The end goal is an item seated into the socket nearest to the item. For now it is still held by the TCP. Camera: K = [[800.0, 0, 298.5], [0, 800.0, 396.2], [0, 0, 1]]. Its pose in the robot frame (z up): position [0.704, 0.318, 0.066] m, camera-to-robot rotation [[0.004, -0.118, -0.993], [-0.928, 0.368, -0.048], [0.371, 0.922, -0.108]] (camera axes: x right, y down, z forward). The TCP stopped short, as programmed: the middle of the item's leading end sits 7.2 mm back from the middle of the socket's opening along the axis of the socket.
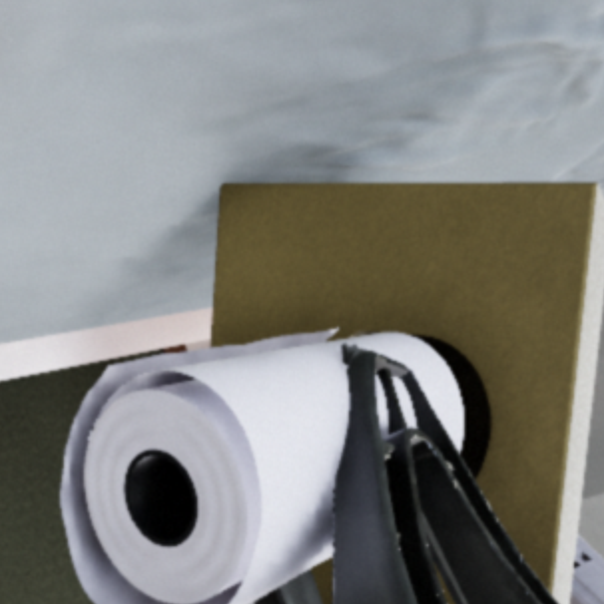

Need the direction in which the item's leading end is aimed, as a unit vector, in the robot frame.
[-0.80, -0.60, -0.01]
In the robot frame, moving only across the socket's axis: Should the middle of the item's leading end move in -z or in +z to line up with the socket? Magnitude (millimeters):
+z, 2 mm
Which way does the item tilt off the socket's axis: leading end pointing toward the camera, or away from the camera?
toward
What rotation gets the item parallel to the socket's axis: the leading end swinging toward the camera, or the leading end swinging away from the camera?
away
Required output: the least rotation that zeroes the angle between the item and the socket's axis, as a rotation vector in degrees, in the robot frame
[0, 1, -10]
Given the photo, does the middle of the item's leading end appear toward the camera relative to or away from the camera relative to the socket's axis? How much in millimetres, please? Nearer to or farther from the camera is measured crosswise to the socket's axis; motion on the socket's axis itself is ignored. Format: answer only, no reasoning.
0 mm
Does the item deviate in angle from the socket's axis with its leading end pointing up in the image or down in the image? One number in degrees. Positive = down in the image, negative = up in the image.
-1
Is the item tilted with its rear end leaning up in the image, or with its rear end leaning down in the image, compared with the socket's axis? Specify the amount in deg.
down, 1°
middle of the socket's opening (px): [389, 434]
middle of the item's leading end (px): [371, 428]
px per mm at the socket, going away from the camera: 5.0
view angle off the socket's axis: 20°
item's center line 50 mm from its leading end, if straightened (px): [234, 468]
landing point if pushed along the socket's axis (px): [384, 424]
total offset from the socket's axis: 2 mm
